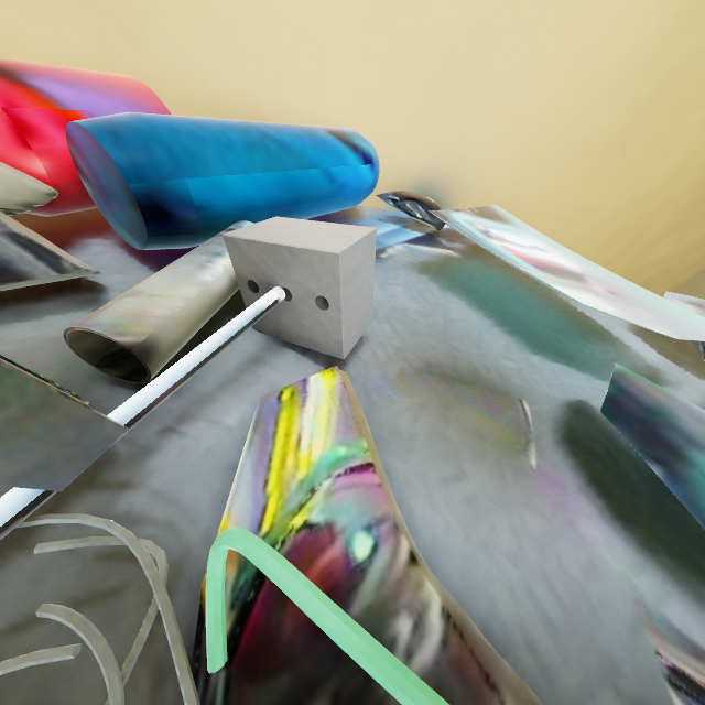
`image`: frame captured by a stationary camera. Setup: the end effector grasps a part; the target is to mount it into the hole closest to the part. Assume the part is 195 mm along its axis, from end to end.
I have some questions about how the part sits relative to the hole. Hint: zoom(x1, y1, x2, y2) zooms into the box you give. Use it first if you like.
zoom(210, 220, 330, 340)
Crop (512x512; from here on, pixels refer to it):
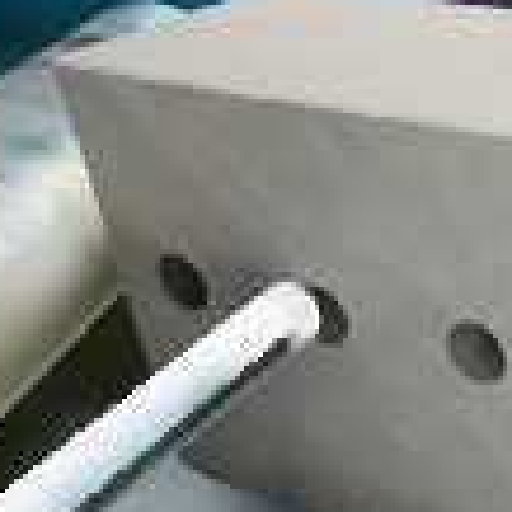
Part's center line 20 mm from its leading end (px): [196, 390]
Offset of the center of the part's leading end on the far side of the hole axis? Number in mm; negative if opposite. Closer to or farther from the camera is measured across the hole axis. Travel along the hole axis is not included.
1
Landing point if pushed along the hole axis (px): [303, 304]
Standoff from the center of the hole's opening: 1 mm
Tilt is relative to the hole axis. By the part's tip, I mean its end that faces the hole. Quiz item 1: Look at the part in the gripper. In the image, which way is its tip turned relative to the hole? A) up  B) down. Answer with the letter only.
A
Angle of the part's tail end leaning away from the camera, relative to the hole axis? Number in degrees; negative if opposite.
3
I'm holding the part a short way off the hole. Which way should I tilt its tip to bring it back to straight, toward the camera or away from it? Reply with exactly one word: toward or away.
away
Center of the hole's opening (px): [321, 316]
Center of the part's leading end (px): [299, 307]
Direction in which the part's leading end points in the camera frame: [0.43, -0.65, 0.63]
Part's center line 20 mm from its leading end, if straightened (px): [192, 378]
